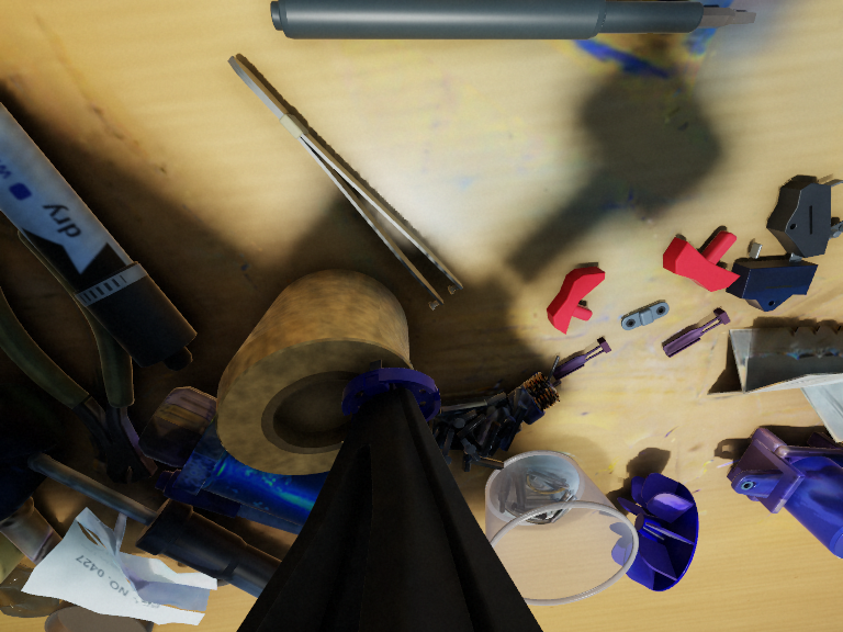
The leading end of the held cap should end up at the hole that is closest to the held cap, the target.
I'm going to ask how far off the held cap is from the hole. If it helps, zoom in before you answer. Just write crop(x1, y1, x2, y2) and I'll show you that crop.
crop(200, 200, 550, 550)
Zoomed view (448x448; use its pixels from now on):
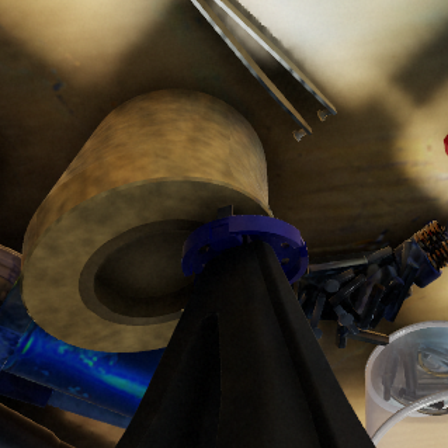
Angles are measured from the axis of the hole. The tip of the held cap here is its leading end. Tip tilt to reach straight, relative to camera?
7° away from the camera.
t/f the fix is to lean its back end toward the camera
true
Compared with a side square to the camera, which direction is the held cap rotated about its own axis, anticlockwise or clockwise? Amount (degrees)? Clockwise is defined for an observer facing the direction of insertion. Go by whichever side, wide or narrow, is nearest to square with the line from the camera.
22° anticlockwise
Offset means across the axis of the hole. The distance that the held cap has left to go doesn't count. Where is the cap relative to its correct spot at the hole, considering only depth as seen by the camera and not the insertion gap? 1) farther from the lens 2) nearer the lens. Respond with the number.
2
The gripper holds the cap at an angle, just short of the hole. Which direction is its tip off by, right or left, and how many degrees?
Right, 15 degrees
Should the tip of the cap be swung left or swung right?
It should be swung left.
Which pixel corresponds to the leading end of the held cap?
(244, 232)
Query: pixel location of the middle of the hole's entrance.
(161, 276)
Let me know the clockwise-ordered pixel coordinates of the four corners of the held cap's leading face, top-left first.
(216, 208), (232, 203), (269, 253), (255, 257)
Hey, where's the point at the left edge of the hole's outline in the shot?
(96, 297)
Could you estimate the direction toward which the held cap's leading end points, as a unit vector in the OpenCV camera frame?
[-0.07, -0.72, 0.69]
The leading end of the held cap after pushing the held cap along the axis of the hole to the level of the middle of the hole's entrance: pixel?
(242, 227)
